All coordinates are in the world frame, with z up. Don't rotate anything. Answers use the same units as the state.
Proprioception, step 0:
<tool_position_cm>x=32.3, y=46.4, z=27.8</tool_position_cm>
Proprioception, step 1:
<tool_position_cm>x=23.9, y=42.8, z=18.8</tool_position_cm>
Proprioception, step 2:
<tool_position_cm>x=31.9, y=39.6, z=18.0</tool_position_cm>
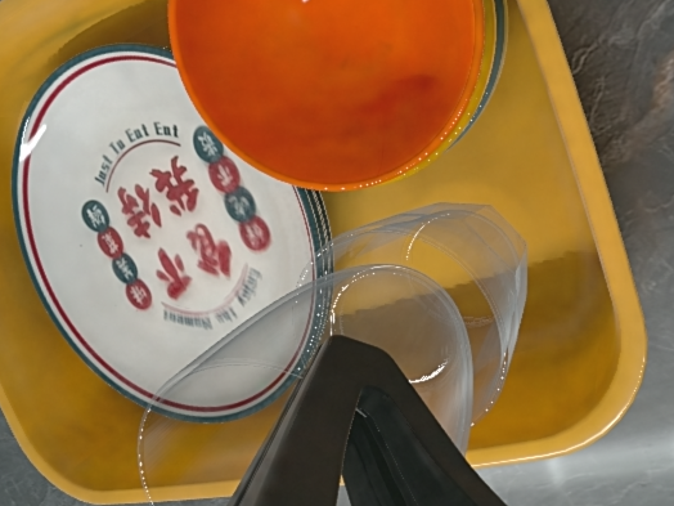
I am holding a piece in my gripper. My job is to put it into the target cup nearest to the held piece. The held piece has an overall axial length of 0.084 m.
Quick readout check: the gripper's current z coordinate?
18.0 cm

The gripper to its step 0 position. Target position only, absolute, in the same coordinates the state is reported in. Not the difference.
x=32.3, y=46.4, z=27.8
